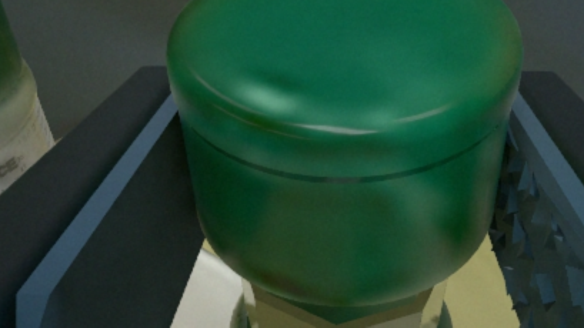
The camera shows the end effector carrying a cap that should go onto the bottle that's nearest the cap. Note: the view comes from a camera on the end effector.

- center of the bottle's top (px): [343, 236]
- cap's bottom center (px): [343, 189]
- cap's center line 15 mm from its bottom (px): [343, 86]
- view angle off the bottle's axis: 36.3°
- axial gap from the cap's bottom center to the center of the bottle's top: 12.7 mm
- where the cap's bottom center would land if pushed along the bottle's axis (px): [342, 252]
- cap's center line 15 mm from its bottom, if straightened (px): [345, 96]

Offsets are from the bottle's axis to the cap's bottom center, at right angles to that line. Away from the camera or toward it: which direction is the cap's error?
Toward the camera.

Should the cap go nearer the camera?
No

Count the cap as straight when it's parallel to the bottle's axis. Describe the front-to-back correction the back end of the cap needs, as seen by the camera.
Leaning toward the camera

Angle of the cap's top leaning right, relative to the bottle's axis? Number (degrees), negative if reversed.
-1.0
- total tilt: 6.2°
